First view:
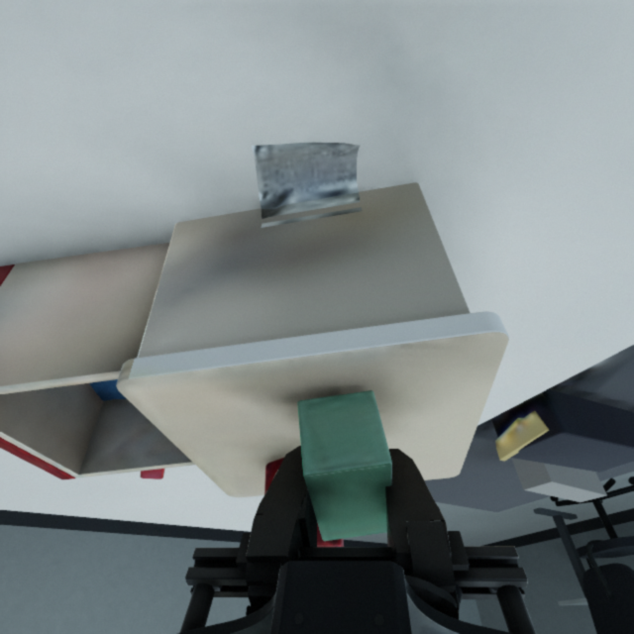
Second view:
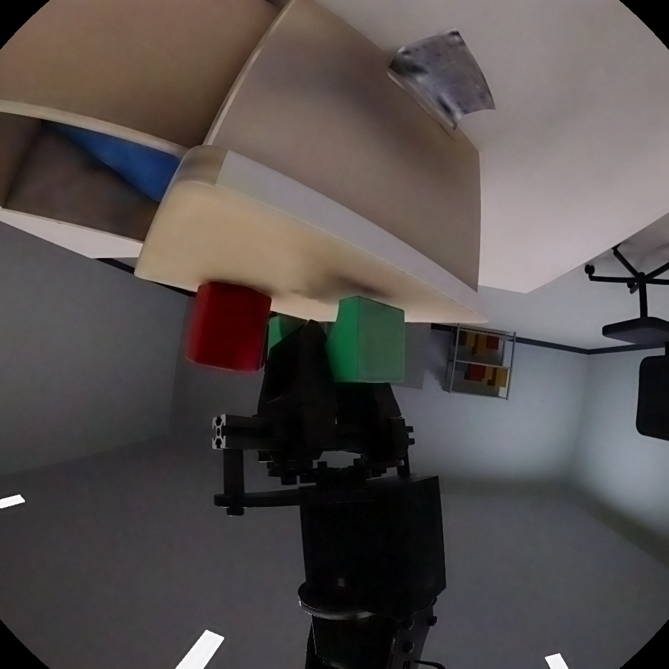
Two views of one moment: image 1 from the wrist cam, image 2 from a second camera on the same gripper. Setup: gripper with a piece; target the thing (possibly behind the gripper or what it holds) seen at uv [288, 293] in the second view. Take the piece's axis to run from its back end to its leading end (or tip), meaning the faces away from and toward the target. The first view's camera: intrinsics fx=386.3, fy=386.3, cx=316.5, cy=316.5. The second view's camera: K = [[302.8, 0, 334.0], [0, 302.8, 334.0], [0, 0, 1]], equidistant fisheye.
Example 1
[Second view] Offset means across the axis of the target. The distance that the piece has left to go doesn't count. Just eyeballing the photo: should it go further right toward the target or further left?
It should go further left.
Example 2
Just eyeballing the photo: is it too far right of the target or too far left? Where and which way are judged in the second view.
It's too far right.
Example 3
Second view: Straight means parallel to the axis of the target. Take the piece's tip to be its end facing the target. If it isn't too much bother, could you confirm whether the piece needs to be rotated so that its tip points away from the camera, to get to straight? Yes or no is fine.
No
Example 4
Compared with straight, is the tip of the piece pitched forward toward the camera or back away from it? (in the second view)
The tip is pitched back away from the camera.
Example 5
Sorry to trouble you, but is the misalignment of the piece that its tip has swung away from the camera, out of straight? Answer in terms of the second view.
Yes
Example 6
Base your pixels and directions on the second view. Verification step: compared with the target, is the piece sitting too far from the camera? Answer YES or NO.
NO
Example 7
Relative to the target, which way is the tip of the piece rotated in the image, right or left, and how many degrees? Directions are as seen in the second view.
Left, 7 degrees
